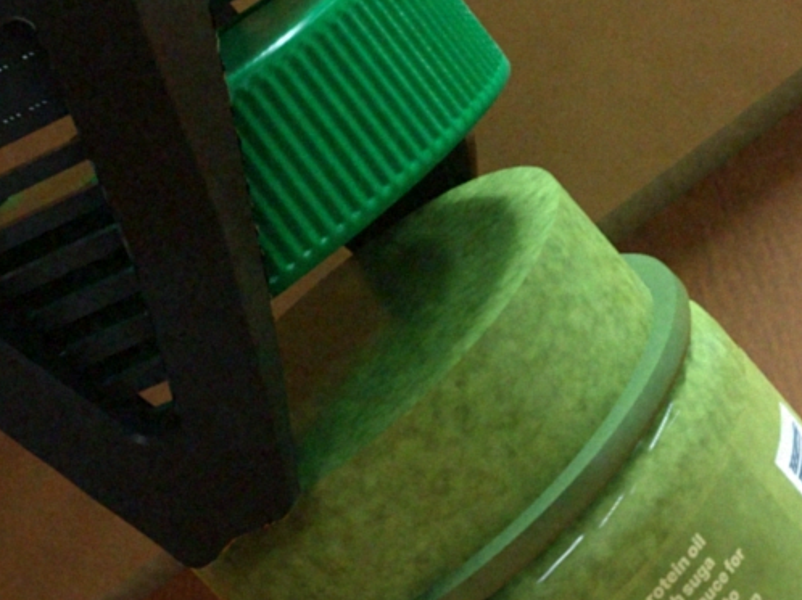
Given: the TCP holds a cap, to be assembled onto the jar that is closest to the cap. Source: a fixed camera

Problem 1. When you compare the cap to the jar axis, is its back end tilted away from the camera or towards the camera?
away

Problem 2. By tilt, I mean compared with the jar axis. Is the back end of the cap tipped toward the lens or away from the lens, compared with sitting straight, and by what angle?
Away from the lens, 6.2°

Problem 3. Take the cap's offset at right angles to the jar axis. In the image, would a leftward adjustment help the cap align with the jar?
Yes

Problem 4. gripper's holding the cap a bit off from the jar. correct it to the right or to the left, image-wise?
to the left

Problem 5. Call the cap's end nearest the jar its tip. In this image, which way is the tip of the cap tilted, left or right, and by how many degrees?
Left, 4.6 degrees

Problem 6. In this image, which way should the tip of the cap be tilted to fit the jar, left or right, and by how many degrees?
Right, 4.6 degrees
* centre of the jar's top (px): (350, 346)
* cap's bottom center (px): (267, 244)
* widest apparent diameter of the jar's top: 531 px
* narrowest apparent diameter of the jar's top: 158 px
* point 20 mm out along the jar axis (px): (234, 218)
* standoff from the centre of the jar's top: 15.4 mm
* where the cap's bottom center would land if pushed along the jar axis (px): (355, 342)
